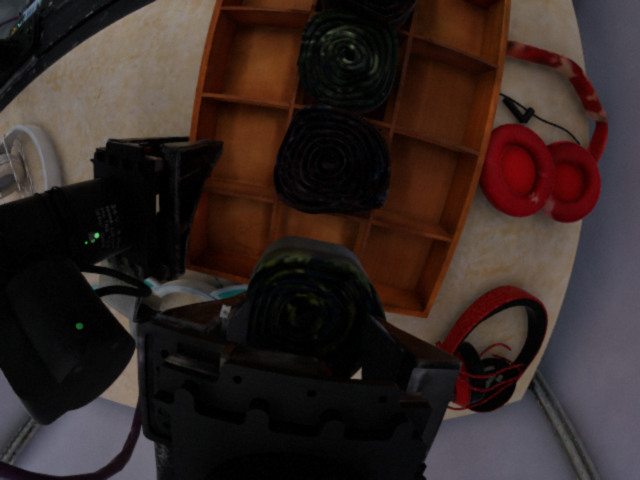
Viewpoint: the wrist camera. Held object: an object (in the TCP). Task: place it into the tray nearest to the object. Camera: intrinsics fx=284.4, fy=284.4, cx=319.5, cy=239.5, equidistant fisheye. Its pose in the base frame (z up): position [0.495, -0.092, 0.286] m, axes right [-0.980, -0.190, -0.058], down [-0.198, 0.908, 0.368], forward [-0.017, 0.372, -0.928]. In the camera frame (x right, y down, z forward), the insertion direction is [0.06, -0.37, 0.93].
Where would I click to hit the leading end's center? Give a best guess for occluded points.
(309, 290)
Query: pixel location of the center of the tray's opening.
(314, 255)
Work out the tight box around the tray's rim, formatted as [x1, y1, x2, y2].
[266, 204, 368, 299]
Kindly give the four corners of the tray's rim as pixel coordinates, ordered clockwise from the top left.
(277, 204), (368, 222), (346, 299), (266, 283)
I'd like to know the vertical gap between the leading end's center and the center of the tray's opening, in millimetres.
53.3 mm
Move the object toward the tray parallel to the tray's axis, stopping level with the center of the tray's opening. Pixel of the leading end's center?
(314, 260)
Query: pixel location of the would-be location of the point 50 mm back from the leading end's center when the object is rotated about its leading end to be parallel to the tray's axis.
(301, 332)
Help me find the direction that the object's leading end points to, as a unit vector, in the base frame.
[0.05, 0.19, -0.98]
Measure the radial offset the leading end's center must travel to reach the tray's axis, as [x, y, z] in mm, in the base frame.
[1.1, -4.8, 0.0]
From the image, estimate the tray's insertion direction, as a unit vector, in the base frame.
[0.00, 0.00, -1.00]
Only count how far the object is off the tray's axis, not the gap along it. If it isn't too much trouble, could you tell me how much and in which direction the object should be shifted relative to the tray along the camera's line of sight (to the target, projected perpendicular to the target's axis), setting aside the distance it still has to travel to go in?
4.8 mm toward the camera
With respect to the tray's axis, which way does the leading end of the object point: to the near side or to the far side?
Far side
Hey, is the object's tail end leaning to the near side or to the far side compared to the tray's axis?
Near side
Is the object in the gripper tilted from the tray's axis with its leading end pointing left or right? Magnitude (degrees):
Left, 3°
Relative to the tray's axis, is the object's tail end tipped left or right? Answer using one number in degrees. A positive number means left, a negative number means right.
-3
